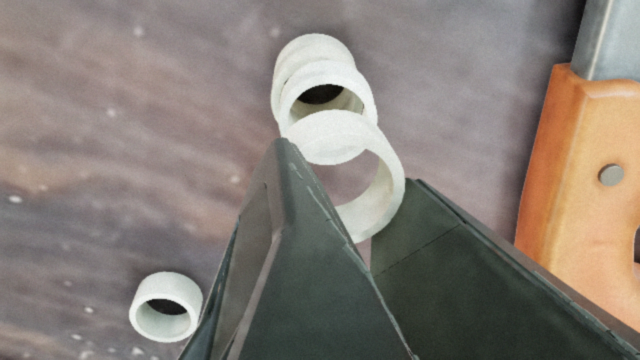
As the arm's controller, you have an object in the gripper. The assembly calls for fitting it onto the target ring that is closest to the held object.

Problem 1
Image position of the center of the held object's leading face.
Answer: (331, 165)

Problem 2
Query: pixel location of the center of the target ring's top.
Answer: (328, 122)

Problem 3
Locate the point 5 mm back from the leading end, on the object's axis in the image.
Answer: (336, 179)

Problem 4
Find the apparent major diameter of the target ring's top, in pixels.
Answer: 100 px

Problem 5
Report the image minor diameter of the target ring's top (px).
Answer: 91 px

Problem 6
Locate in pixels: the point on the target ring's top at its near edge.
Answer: (324, 74)

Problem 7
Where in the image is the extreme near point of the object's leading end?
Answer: (326, 109)

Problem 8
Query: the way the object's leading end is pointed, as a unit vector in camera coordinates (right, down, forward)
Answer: [-0.15, -0.48, 0.86]

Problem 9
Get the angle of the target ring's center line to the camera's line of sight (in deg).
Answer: 24°

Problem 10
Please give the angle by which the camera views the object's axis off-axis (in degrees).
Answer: 29°

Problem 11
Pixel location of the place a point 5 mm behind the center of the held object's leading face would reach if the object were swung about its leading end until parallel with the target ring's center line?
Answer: (332, 180)

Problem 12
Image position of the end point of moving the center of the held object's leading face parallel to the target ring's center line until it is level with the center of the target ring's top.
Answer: (326, 113)

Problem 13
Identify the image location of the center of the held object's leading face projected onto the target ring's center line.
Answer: (332, 175)

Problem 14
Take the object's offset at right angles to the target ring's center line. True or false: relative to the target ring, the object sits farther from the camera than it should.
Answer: False

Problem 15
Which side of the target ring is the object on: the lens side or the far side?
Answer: the lens side

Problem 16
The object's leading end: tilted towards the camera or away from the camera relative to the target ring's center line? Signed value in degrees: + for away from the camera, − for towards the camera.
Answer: +1

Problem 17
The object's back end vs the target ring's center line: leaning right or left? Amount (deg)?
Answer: right, 8°

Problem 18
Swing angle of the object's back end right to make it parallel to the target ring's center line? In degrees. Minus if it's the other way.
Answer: -8

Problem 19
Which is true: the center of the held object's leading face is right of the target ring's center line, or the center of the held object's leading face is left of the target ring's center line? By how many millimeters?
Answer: left, 0.1 mm
